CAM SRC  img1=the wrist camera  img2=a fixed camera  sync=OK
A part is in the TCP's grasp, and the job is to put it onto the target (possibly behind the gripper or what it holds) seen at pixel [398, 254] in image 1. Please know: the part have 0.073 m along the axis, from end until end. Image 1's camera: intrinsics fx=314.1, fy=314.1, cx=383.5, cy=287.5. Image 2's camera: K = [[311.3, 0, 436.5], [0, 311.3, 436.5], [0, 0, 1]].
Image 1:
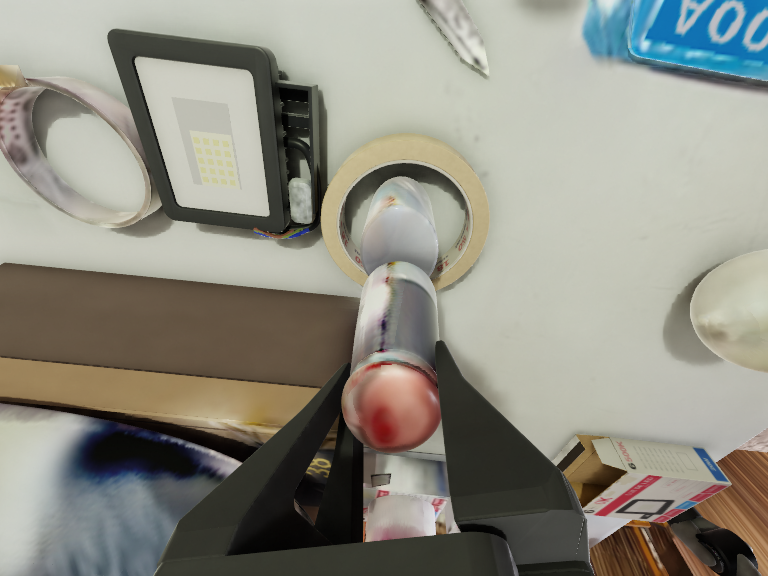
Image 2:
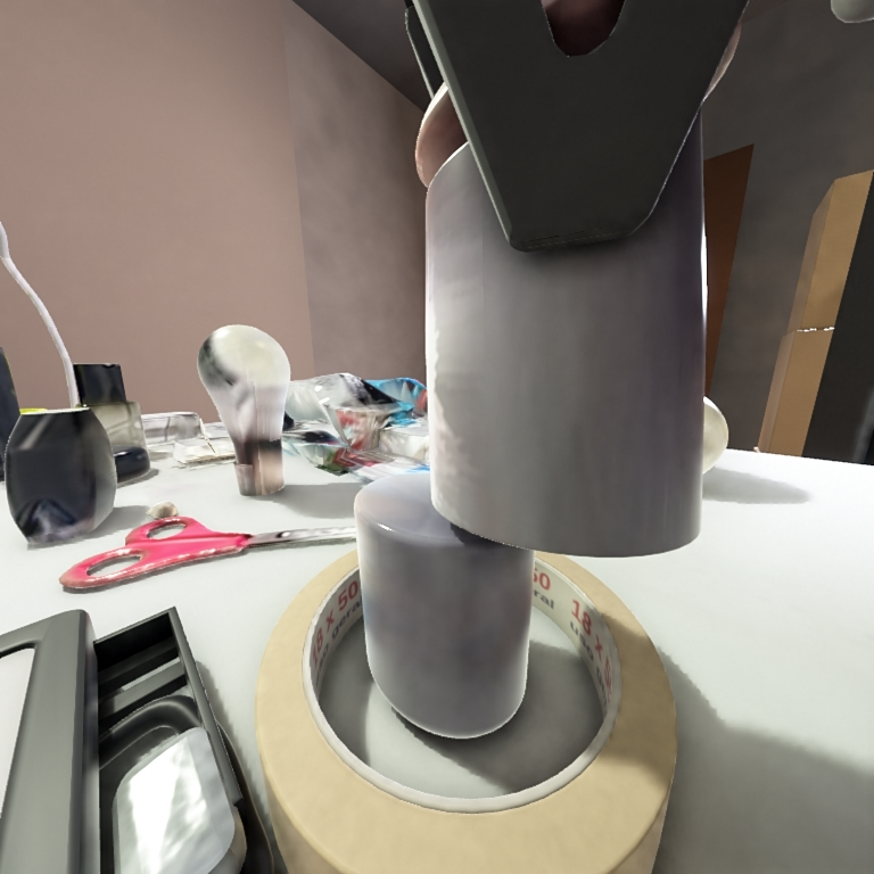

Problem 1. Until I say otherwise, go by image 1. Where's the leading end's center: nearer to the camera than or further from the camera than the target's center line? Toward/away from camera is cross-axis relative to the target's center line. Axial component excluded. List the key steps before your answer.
Image 1: leading end at [398, 302], target at [398, 254]
Image 2: leading end at [543, 500], target at [440, 497]
Let g be the gap along the axis, d the offset away from image 1's camera, and s the offset to the right in image 1
s ≈ 0.8 mm
In image 1 it looks 25.5 mm out along the axis: 0.5 g + 0.86 d = 25.5
In image 2 it looks -0.7 mm out along the axis: 0.92 g - 0.24 d + 0.32 s = -0.7
Solving: g = 5.8 mm, d = 26.3 mm
Answer: further
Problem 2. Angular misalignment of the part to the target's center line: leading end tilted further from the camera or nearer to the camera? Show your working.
Leading end at [398, 302]
50 mm back along its center line: [395, 375]
If it were straight, that would be at [395, 380]
The difference has a component of 5.3 px nearer to the camera
At about 1.6 px/mm, that's 5.3 / 1.6 = 3.3 mm
Its rear end leans asin(3.3 / 50) = 4° that way, so its leading end points further from the camera
Answer: further
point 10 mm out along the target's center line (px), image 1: [398, 265]
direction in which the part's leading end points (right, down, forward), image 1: [0.06, -0.54, 0.84]
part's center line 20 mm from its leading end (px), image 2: [543, 403]
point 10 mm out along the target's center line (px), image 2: [439, 460]
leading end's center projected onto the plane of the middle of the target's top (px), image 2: [541, 526]
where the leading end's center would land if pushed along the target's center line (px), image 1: [398, 296]
